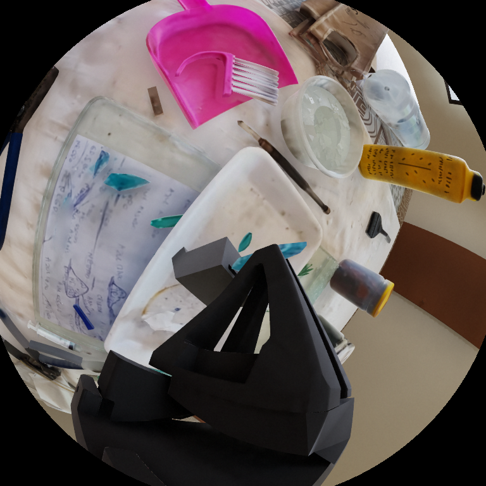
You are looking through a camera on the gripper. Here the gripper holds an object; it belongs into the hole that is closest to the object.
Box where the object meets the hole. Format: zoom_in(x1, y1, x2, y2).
zoom_in(180, 220, 280, 320)
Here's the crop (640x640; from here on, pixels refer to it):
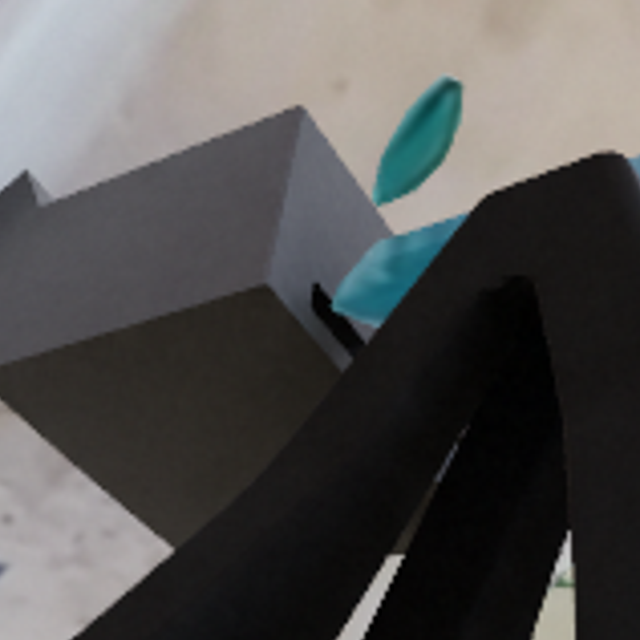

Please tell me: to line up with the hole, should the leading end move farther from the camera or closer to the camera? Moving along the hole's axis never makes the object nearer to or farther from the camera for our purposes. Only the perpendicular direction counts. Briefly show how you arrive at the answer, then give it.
Leading end at (338, 302), hole at (338, 325)
Gap along the axis ≈ 1.8 mm
Pushed straight in, it lands at (323, 307)
Its miss has a component of 9.2 px closer to the camera
Scale that way ≈ 4.22 px/mm
Offset = 9.2 / 4.22 = 2.2 mm
So: Farther

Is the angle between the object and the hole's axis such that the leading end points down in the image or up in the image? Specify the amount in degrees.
0 degrees

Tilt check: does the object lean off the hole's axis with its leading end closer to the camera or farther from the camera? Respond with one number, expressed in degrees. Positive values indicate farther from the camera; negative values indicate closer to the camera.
13

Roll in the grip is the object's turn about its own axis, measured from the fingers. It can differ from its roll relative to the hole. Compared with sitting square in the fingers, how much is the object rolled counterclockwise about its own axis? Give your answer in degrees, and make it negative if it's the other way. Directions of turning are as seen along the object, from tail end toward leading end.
0
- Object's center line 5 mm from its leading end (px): (376, 291)
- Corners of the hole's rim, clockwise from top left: (314, 279), (365, 342), (362, 370), (310, 307)
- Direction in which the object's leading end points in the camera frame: [-0.78, 0.30, 0.55]
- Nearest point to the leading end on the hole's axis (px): (353, 321)
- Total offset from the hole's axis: 3.1 mm
